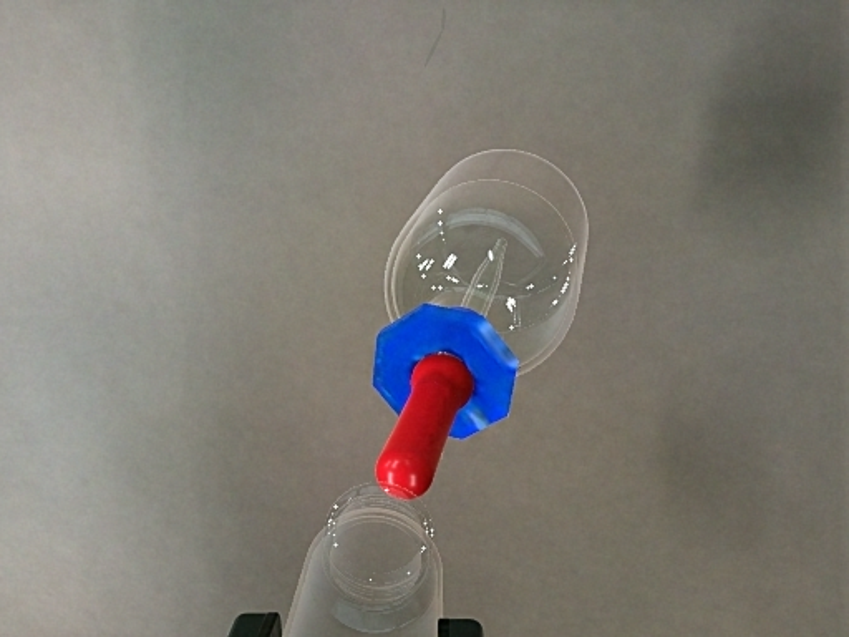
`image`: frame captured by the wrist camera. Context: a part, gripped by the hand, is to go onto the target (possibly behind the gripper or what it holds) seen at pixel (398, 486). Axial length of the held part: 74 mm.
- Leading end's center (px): x=379, y=531
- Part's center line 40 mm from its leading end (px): x=364, y=633
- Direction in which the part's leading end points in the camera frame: [0.02, -0.21, 0.98]
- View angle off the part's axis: 25.1 degrees
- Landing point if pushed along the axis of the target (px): x=387, y=513
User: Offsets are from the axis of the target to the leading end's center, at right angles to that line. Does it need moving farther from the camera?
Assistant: No.
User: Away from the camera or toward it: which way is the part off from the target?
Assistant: away
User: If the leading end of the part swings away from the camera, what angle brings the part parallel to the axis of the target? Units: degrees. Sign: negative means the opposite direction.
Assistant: -19.6
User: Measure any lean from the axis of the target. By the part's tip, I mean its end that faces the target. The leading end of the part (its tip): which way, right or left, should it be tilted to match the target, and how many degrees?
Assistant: Right, 6.4°
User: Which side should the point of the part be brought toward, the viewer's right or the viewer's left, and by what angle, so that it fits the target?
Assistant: The viewer's right, 6.4°
